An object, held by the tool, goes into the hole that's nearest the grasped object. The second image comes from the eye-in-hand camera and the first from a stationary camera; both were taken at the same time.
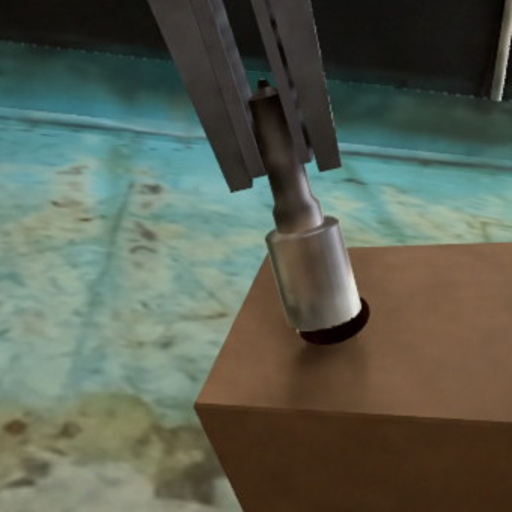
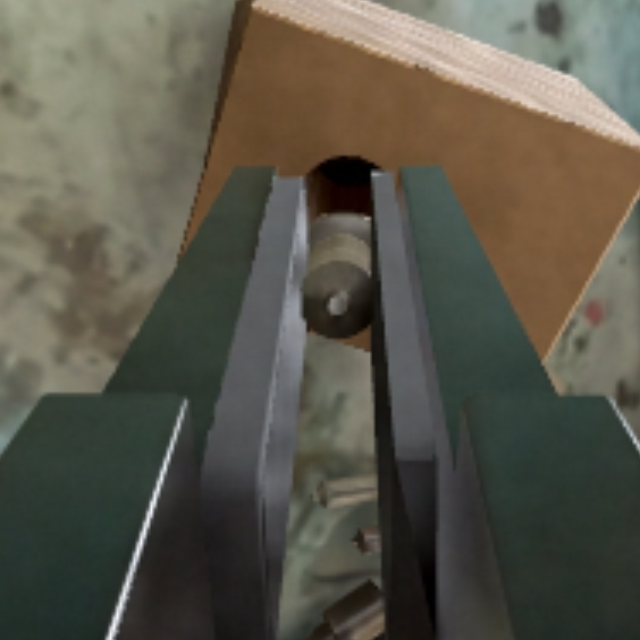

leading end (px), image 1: (324, 316)
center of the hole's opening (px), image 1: (332, 317)
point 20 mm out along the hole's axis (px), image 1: (303, 235)
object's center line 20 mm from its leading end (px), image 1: (297, 212)
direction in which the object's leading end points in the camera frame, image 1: [0.26, 0.96, 0.12]
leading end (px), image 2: (342, 258)
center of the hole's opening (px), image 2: (347, 203)
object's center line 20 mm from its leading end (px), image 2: (341, 273)
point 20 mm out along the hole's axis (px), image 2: (341, 263)
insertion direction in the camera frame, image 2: [0.04, -0.43, 0.90]
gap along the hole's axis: 6 mm
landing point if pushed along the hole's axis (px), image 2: (344, 241)
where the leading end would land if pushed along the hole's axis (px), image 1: (332, 339)
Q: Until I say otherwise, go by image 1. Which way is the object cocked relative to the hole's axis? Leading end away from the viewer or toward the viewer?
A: toward
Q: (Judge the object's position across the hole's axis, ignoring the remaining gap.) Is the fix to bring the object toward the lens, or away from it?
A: Away from the lens, 6 mm.
